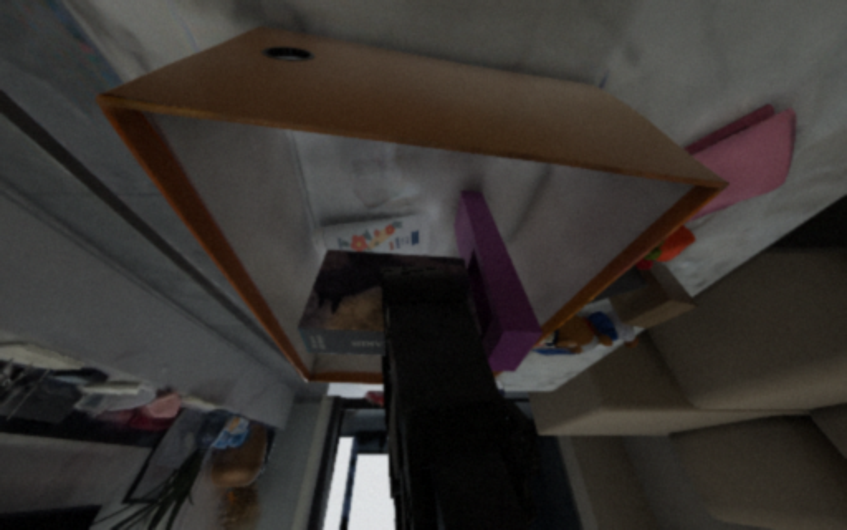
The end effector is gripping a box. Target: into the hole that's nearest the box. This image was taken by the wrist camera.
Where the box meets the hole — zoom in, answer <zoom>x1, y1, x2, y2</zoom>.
<zoom>270, 170, 530, 430</zoom>
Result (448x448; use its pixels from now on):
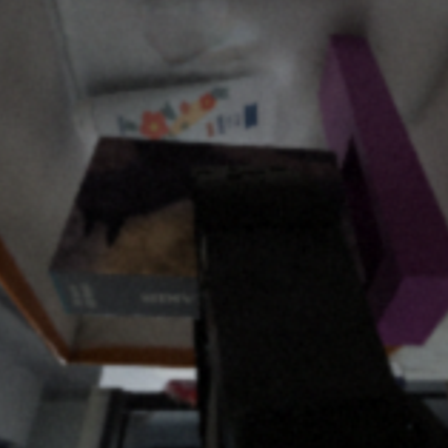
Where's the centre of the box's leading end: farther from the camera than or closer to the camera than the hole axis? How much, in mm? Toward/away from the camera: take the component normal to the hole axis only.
Can't tell exactly from this view: probably between 6 mm closer and 9 mm farther. I'd look again from closer, or from another side.
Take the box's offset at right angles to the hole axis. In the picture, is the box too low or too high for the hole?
It's too low in the picture.
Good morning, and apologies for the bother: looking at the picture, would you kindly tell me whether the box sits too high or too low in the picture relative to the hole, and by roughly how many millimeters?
Too low, by 7 mm
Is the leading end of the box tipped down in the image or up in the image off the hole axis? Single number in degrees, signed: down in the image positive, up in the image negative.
-0.9
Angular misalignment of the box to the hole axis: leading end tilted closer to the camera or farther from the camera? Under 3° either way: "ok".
ok
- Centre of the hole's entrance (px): (357, 208)
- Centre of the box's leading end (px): (341, 228)
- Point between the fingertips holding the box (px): (226, 215)
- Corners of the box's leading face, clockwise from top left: (336, 149), (367, 281), (348, 321), (323, 191)
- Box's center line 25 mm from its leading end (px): (269, 225)
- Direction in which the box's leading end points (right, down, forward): [0.99, 0.06, 0.10]
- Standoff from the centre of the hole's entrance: 6 mm
